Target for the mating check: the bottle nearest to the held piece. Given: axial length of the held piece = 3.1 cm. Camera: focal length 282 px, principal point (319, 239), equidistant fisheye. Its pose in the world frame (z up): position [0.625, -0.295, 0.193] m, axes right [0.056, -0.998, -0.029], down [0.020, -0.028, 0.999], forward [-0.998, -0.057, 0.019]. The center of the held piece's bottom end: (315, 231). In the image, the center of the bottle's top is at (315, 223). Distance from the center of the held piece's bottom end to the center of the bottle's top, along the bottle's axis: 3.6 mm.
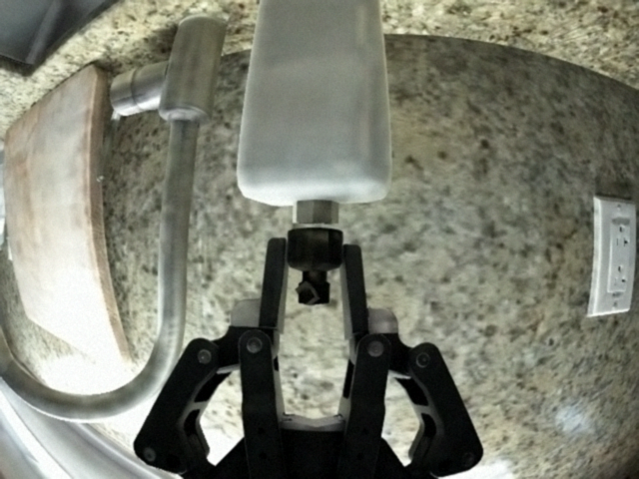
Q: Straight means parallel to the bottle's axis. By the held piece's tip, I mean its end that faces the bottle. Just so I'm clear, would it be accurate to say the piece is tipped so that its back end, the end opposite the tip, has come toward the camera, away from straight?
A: Yes
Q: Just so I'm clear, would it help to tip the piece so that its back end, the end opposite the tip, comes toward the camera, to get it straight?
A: No
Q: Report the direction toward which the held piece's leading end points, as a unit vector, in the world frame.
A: [-0.11, 0.00, -0.99]
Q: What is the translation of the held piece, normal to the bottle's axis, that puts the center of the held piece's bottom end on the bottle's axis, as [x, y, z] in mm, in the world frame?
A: [-2.6, 0.1, 0.0]
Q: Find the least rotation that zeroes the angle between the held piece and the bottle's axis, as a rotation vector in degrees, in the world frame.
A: [0, -7, 0]
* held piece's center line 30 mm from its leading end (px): (313, 302)
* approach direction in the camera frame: [0.03, -1.00, -0.02]
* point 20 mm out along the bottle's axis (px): (313, 269)
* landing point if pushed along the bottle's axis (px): (315, 222)
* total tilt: 7°
